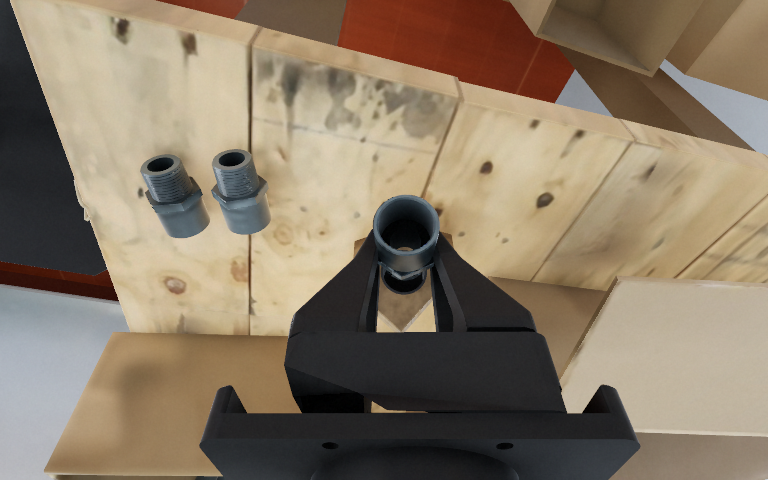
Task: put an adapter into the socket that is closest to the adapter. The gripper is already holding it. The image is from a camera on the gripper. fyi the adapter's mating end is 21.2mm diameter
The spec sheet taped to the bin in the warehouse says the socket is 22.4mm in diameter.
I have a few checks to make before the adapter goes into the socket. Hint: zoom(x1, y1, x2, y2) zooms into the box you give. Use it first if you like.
zoom(340, 190, 470, 320)
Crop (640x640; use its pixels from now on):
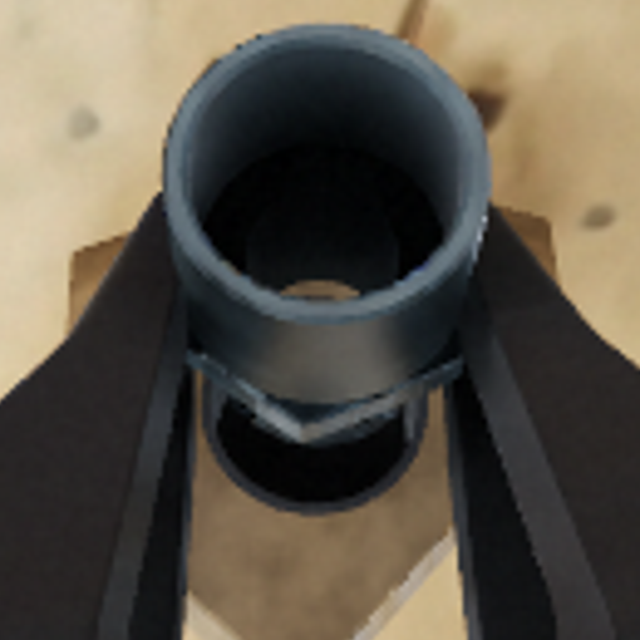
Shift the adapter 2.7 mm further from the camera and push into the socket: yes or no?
Yes. It's already straight, so go ahead.
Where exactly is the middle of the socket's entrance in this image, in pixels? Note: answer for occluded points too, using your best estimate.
(313, 403)
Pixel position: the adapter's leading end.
(318, 344)
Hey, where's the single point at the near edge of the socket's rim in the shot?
(306, 503)
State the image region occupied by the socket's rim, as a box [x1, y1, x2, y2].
[212, 307, 415, 502]
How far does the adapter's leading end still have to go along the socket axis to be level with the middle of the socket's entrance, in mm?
29.2 mm
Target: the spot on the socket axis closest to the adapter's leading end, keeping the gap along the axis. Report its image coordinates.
(320, 317)
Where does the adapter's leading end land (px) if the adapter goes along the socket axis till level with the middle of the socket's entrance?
(312, 427)
